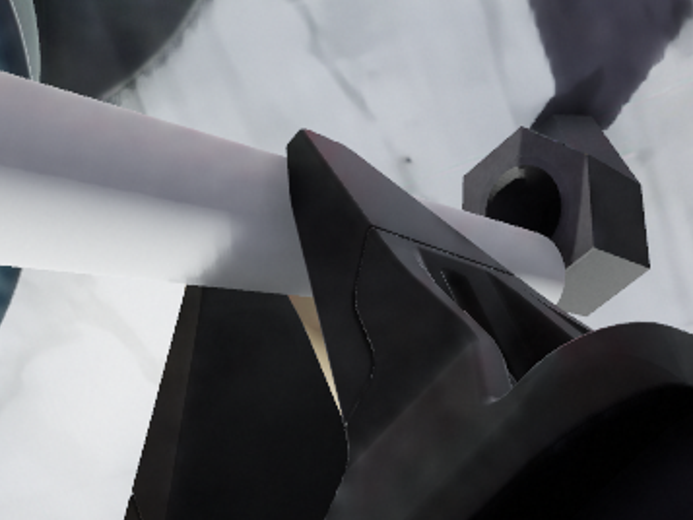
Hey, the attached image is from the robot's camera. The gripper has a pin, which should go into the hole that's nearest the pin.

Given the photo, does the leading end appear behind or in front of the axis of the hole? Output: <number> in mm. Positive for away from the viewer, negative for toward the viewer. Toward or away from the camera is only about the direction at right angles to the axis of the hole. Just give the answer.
-9.0
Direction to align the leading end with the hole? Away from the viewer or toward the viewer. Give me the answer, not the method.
away
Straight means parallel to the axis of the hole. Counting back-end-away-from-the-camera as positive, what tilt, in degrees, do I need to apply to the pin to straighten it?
2 degrees
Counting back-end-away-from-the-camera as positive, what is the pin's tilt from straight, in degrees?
-2 degrees
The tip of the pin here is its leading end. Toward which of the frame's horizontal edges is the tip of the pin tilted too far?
Toward the top edge
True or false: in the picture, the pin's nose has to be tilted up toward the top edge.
False
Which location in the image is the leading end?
(528, 274)
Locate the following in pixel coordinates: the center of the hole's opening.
(522, 208)
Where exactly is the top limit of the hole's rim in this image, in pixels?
(534, 165)
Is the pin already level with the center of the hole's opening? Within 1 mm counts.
no
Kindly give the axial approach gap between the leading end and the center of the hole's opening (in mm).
3.2 mm
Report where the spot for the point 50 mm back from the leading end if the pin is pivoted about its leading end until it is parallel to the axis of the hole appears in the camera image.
(394, 238)
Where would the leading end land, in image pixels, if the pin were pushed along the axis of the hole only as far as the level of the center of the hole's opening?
(535, 276)
